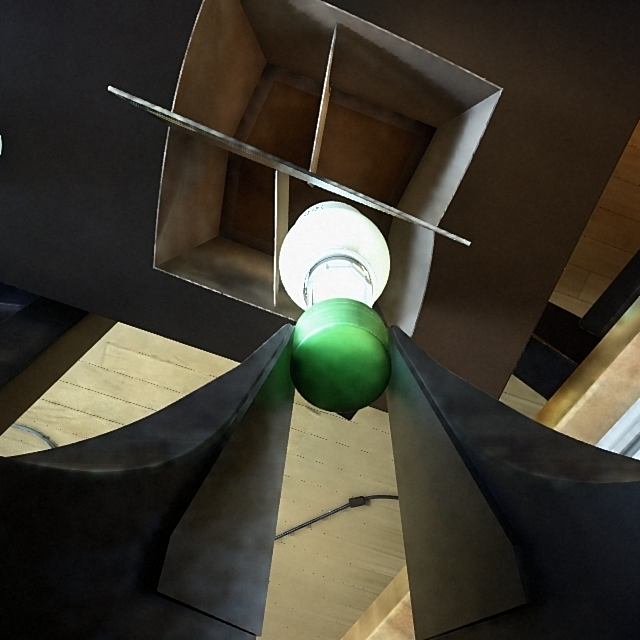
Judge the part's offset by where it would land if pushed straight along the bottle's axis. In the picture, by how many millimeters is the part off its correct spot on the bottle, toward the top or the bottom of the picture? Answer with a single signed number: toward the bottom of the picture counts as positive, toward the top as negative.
+7.9 mm
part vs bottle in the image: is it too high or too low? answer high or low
low
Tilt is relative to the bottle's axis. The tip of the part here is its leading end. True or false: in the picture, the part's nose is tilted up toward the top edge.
True
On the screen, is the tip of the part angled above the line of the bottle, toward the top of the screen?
Yes
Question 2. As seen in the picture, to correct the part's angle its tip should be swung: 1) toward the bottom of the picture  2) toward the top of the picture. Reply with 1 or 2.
1
